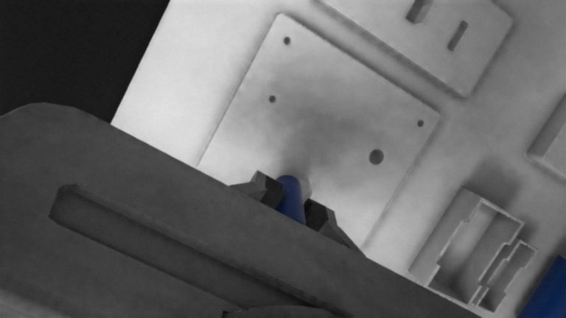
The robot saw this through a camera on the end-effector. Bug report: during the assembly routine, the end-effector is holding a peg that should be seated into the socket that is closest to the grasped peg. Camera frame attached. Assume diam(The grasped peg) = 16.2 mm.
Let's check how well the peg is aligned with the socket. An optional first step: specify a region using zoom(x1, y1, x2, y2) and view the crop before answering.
zoom(250, 130, 360, 240)
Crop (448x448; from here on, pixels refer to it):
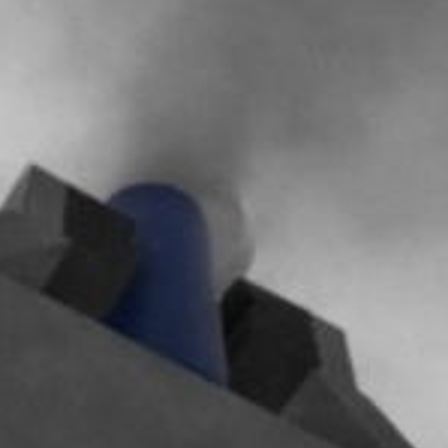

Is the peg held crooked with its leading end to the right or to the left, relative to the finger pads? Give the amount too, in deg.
0°

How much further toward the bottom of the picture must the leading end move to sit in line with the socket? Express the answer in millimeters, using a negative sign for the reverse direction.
2.3

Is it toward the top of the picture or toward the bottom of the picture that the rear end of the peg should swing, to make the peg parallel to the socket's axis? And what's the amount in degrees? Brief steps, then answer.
Leading end at (150, 236)
30 mm back along its center line: (153, 342)
If it were straight, that would be at (201, 319)
The difference has a component of 21.8 px toward the bottom of the picture
At about 7.96 px/mm, that's 21.8 / 7.96 = 2.7 mm
Its rear end leans asin(2.7 / 30) = 5° that way, so its leading end points toward the top of the picture
=> 5° up

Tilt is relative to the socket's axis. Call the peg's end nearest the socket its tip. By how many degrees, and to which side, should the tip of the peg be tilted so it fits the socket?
11° to the left

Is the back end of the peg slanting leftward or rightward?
It slants leftward.
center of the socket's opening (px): (197, 243)
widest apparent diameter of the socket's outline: 124 px
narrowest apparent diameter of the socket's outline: 114 px
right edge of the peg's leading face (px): (210, 237)
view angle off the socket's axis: 23°
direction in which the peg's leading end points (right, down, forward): [0.00, -0.34, 0.94]
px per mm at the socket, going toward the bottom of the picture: 6.8
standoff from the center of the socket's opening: 2.1 mm
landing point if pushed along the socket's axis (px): (147, 231)
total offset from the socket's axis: 7.4 mm
